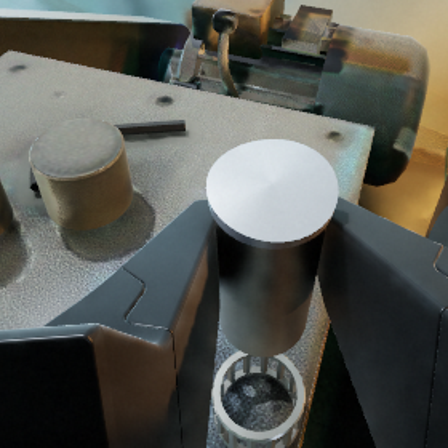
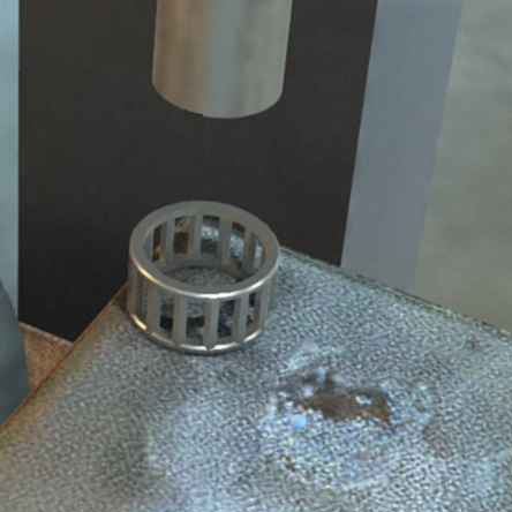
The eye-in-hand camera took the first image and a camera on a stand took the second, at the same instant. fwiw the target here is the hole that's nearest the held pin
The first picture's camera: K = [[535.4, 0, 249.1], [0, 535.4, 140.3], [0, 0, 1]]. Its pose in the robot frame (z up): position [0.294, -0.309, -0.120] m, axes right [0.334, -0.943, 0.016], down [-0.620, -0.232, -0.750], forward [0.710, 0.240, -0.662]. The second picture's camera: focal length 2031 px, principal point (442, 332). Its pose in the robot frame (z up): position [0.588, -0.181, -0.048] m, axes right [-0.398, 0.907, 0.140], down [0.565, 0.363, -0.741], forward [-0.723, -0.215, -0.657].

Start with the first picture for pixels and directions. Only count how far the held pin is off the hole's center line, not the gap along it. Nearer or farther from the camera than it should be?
farther

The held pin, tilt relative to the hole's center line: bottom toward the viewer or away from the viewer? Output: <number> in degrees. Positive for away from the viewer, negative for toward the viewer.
4.3
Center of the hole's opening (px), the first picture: (258, 390)
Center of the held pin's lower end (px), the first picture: (262, 314)
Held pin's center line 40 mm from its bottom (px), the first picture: (270, 205)
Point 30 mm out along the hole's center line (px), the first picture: (262, 332)
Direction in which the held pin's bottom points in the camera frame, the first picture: [-0.02, 0.70, 0.72]
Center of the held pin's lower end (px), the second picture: (217, 85)
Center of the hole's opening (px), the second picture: (205, 246)
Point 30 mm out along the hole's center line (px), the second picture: (217, 97)
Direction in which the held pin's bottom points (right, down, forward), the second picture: [-0.14, 0.79, 0.60]
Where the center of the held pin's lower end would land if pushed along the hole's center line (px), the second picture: (203, 254)
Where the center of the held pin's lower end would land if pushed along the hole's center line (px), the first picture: (258, 382)
